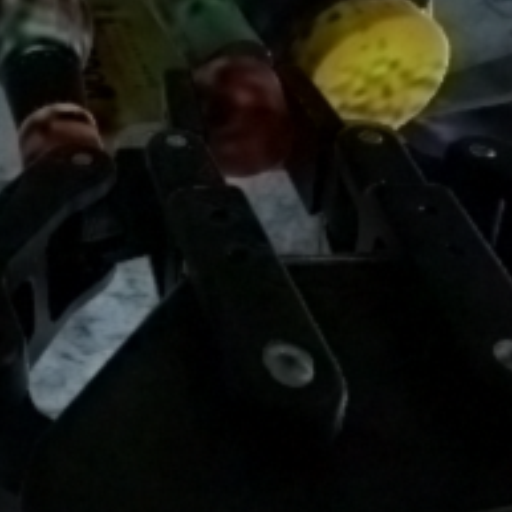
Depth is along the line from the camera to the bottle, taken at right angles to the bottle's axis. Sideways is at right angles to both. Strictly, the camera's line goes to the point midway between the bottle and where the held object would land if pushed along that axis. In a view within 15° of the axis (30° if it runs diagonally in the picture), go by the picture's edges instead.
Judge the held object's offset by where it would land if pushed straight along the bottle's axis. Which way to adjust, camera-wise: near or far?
Far.
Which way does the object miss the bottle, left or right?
left
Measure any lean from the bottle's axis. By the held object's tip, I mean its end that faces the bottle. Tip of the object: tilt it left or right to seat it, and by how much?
Left by 12°
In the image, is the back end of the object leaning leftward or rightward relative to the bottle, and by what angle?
Leftward, 12°
